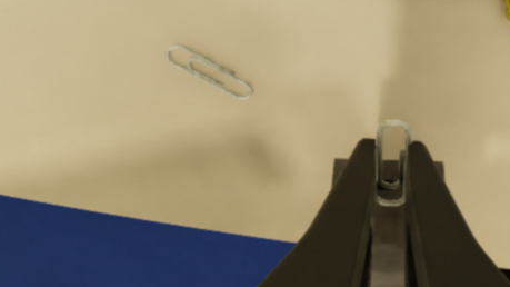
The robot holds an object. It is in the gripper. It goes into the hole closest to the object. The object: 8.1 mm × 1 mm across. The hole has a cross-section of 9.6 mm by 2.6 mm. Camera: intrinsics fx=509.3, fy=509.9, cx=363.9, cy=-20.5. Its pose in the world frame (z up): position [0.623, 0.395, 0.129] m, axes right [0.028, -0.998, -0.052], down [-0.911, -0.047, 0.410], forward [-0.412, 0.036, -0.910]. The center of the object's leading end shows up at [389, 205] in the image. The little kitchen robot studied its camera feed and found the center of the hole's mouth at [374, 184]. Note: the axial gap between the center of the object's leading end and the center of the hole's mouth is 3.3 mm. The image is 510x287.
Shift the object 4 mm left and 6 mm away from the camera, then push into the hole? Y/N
No. Tilt the object's rear end 6 degrees towards the camera, pivoting on its leading end. Turn it 2 degrees counterclockwise, as seen from its rear end. Then make that move, and push it straight in.
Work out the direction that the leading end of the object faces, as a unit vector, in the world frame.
[-0.98, -0.03, -0.20]
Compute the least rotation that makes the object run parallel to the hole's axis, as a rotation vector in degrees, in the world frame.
[0, -6, 0]
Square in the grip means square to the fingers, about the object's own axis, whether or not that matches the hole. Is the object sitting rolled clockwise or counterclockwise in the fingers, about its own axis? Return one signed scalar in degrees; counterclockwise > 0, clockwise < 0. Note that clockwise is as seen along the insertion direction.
-1
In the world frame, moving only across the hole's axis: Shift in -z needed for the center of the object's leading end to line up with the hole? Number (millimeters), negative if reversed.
6
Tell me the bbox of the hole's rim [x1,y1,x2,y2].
[353, 178, 394, 190]
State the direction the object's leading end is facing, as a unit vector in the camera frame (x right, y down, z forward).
[0.01, 0.81, 0.59]
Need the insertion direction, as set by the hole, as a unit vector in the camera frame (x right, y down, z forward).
[0.02, 0.74, 0.67]
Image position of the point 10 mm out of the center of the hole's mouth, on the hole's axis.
[373, 163]
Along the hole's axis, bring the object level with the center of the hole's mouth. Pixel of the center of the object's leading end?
[389, 211]
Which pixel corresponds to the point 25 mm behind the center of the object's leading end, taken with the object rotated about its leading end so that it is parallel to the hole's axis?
[390, 146]
